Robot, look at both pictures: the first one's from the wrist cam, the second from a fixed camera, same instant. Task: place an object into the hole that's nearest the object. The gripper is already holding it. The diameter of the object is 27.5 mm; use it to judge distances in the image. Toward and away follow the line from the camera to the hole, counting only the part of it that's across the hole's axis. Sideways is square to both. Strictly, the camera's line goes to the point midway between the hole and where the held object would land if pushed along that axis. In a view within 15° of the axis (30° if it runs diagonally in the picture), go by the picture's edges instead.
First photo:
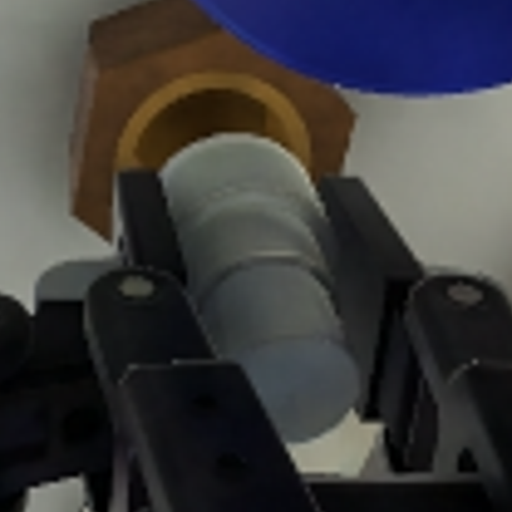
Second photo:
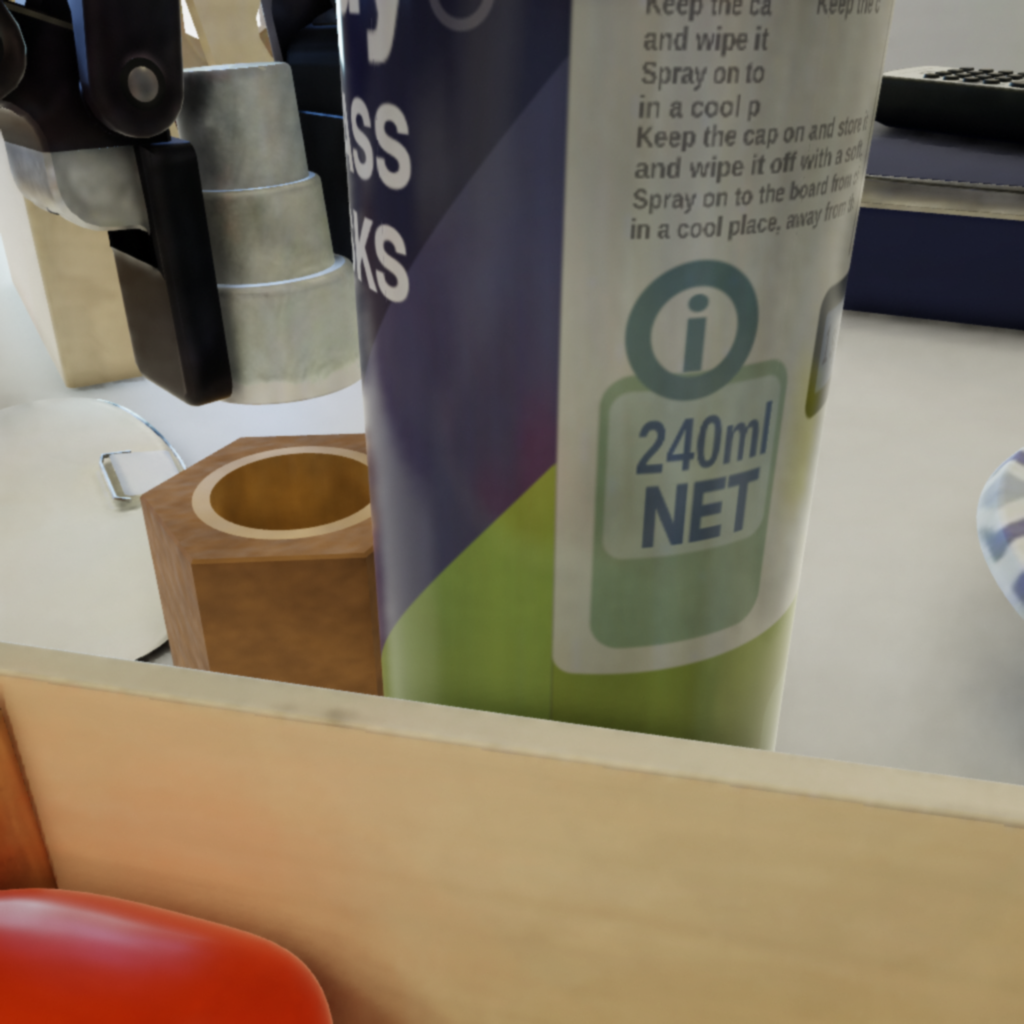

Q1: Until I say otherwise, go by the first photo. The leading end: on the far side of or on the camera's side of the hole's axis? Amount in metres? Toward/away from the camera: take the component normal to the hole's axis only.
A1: 0.0005 m to the camera's side
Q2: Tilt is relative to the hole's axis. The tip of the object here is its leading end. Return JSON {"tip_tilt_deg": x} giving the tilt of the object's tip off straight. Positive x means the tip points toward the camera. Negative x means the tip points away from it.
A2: {"tip_tilt_deg": 4}
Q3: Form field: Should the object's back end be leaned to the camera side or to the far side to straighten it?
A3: The back end should be leaned 4° to the camera side.
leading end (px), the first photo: x=228, y=212
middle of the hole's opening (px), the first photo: x=213, y=167
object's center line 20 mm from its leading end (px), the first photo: x=249, y=275
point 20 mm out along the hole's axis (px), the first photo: x=229, y=212
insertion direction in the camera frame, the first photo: [-0.06, -0.39, 0.92]
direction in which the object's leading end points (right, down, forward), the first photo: [-0.07, -0.45, 0.89]
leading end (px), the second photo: x=285, y=376
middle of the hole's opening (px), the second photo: x=295, y=488
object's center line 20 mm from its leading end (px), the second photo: x=265, y=254
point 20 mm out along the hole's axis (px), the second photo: x=283, y=380
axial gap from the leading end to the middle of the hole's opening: 0.0208 m
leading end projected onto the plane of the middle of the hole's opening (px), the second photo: x=298, y=489
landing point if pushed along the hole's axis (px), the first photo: x=211, y=165
